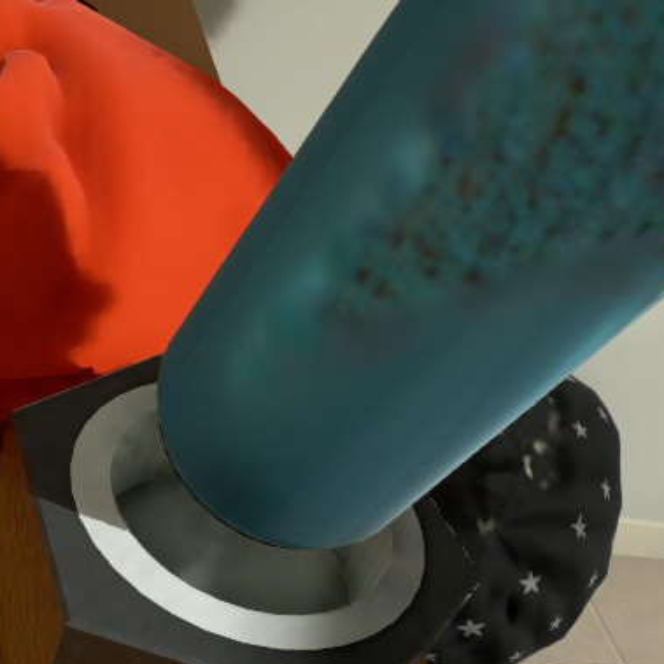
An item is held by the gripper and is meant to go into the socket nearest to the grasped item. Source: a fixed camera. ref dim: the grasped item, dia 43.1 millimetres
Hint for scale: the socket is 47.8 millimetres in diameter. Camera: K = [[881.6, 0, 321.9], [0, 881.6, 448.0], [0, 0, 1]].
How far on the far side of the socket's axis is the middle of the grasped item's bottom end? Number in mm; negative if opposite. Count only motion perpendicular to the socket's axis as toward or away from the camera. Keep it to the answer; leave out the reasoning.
+2.3
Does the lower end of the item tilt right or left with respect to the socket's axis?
Left
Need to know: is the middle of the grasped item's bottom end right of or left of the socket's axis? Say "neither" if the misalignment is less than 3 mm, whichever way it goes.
neither
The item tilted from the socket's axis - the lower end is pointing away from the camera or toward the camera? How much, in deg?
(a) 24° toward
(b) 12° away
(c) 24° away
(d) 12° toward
b
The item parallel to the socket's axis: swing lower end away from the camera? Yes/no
No
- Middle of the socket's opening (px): (257, 496)
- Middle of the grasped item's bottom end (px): (271, 439)
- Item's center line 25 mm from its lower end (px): (354, 348)
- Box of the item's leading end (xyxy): [155, 339, 375, 552]
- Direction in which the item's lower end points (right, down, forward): [-0.50, 0.50, 0.71]
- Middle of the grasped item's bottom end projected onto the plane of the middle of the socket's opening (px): (252, 484)
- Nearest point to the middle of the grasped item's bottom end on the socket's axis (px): (278, 452)
